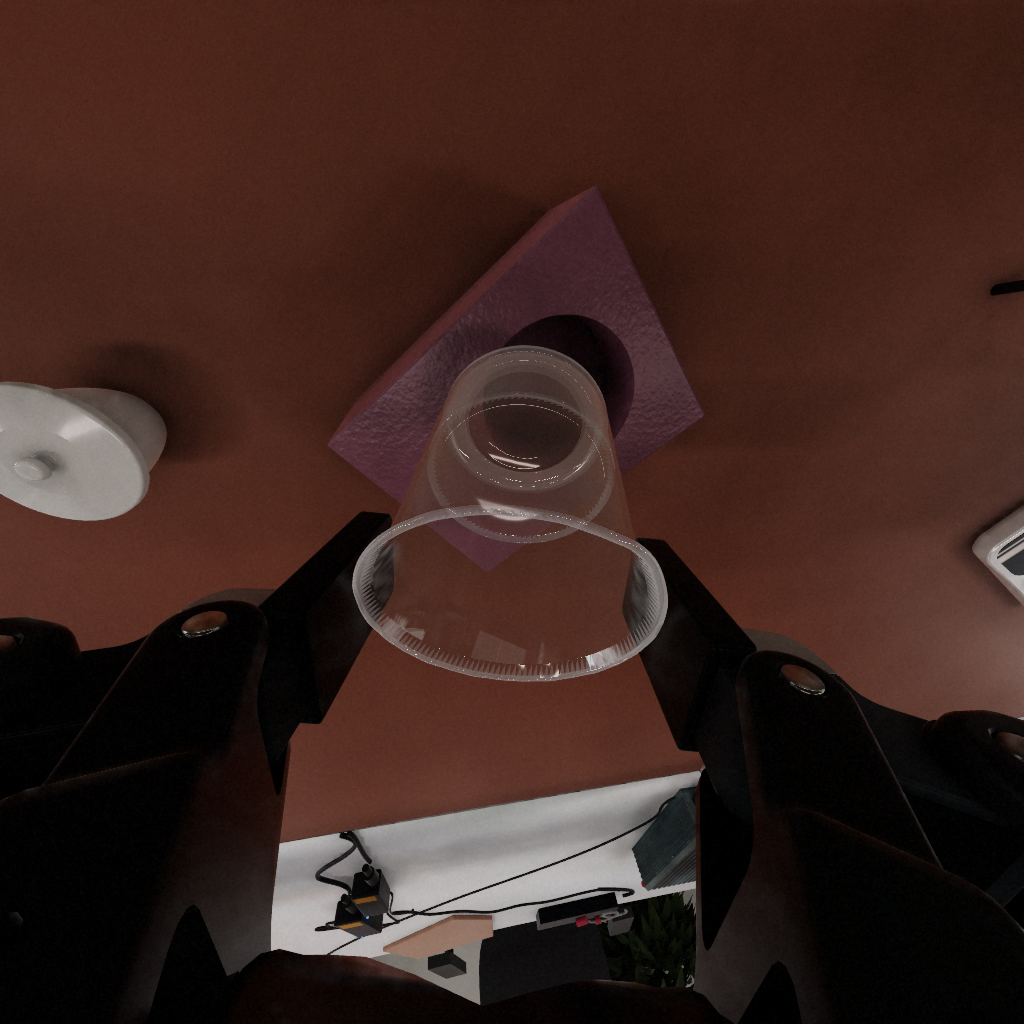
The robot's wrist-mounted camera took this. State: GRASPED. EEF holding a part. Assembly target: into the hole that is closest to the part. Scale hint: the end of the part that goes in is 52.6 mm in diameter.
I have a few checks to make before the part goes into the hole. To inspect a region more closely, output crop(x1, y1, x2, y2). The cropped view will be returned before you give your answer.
crop(320, 220, 790, 690)
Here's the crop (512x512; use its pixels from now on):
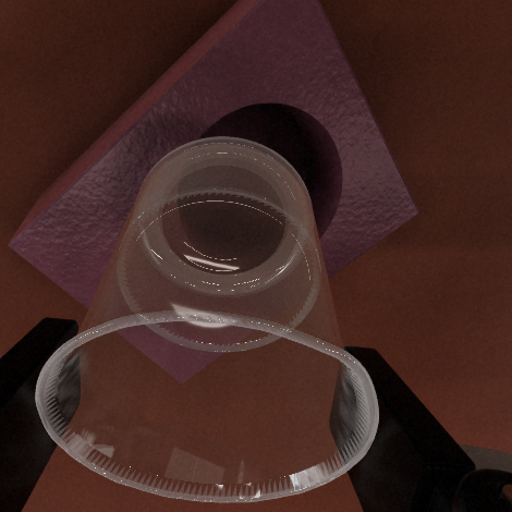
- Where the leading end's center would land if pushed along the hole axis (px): (218, 213)
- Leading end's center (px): (223, 222)

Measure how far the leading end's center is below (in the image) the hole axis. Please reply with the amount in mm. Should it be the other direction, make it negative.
+4.6
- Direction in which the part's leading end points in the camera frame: [0.07, -0.69, 0.72]
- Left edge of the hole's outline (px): (177, 201)

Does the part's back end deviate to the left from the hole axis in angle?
Yes

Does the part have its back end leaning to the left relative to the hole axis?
Yes
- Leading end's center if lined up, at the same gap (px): (268, 205)
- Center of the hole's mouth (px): (261, 197)

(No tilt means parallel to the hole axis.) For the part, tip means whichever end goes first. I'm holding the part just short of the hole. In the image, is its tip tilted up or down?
Up
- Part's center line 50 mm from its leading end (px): (211, 344)
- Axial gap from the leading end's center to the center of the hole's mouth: 8.0 mm
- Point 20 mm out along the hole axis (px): (280, 219)
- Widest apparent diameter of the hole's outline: 177 px
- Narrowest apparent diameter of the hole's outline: 157 px
